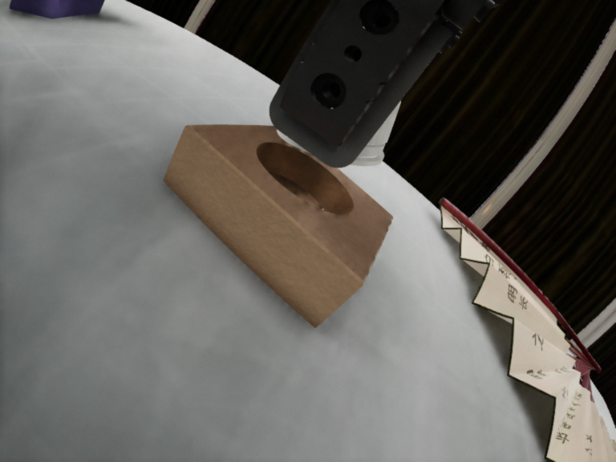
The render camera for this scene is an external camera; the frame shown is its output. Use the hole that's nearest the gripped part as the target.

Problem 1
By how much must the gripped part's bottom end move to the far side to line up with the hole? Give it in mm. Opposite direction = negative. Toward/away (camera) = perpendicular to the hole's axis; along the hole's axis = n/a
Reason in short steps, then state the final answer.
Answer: Bottom at (330, 141), hole at (307, 174)
Gap along the axis ≈ 12.2 mm
Pushed straight in, it lands at (307, 173)
Its miss has a component of 0.6 px to the far side
Scale that way ≈ 1.11 px/mm
Offset = 0.6 / 1.11 = 0.5 mm
=> -0.5

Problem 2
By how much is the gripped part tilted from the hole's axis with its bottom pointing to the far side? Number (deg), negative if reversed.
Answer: 6

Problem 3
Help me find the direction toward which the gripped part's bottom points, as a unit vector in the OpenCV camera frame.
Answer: [-0.25, 0.79, 0.57]

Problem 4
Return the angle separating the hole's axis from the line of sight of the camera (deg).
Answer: 71 deg

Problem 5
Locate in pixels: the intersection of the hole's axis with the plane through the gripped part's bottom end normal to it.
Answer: (330, 142)
